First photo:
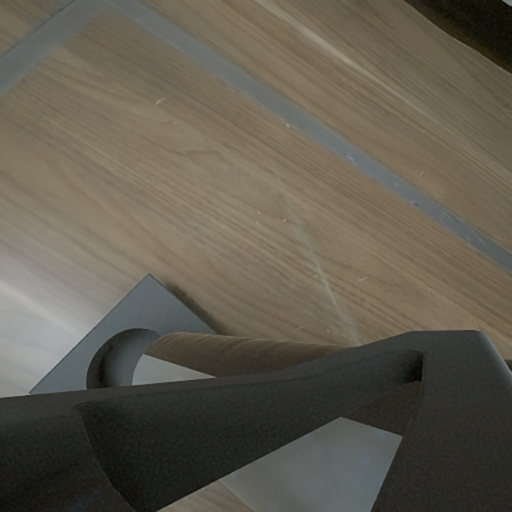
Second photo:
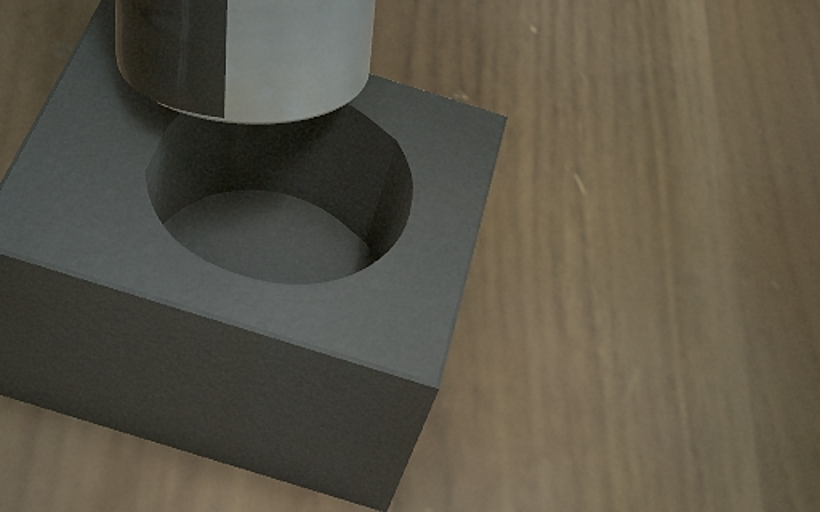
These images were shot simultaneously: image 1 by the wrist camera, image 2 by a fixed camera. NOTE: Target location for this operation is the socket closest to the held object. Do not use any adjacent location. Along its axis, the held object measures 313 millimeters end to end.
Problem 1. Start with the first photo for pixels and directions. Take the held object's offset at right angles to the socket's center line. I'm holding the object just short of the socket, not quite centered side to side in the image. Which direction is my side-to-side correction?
Leftward.

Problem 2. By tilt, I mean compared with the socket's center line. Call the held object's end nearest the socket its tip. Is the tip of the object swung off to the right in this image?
No.

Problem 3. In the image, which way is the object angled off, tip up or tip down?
Tip up

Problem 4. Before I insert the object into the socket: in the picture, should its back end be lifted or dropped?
Lifted

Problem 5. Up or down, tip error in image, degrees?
Up 3°
